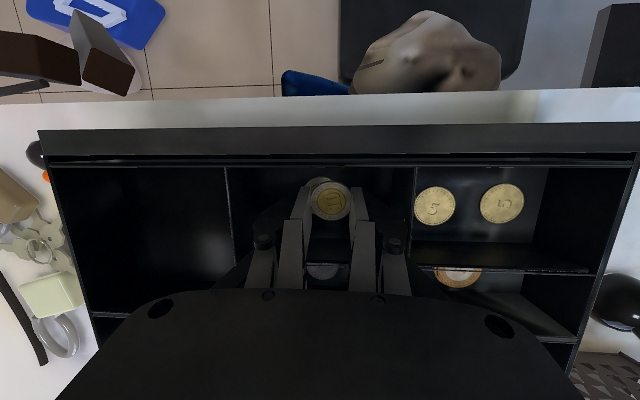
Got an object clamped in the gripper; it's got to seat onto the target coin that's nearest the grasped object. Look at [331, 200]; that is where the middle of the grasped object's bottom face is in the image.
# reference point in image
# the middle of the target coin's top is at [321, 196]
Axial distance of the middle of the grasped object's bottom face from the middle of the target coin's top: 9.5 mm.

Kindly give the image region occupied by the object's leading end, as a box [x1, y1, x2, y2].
[310, 180, 352, 219]

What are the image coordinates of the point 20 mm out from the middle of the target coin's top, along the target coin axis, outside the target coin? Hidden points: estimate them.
[318, 204]

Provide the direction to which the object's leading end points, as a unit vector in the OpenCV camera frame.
[0.06, -0.42, 0.91]

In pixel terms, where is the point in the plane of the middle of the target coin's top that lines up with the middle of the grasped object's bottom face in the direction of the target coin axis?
[331, 197]

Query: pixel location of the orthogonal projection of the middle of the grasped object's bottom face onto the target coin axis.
[320, 199]

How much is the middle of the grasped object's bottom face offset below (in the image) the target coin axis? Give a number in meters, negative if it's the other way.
0.0004

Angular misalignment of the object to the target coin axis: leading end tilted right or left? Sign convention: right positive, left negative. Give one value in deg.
0

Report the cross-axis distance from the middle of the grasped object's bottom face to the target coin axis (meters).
0.0071 m
